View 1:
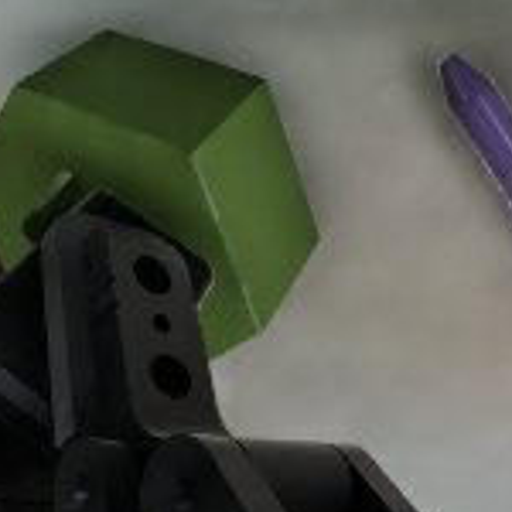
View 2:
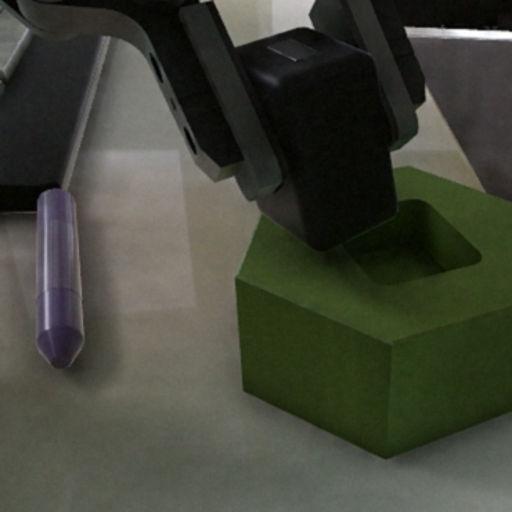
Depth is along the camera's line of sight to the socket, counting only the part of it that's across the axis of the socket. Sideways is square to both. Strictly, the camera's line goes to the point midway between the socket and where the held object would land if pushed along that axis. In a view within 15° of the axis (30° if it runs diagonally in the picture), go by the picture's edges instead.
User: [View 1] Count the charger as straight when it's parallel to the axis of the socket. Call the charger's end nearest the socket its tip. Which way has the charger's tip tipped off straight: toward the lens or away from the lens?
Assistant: Away from the lens, by 10.2°.

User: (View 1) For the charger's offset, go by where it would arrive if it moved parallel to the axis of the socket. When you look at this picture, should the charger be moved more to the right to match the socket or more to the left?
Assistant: left

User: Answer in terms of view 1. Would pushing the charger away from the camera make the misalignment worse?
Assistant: No

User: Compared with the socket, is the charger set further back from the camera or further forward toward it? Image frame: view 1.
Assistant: Further forward

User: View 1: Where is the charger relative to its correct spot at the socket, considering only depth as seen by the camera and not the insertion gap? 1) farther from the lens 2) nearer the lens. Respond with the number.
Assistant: 2

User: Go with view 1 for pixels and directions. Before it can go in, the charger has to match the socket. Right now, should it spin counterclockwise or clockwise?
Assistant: clockwise

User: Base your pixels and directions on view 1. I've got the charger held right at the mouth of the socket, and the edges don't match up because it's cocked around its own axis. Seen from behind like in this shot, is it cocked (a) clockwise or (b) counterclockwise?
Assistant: b

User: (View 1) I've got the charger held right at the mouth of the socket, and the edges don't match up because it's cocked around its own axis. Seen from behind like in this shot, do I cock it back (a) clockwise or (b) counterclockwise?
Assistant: a

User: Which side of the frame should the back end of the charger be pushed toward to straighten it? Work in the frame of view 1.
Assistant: Left

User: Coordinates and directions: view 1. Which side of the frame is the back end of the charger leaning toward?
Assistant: Right
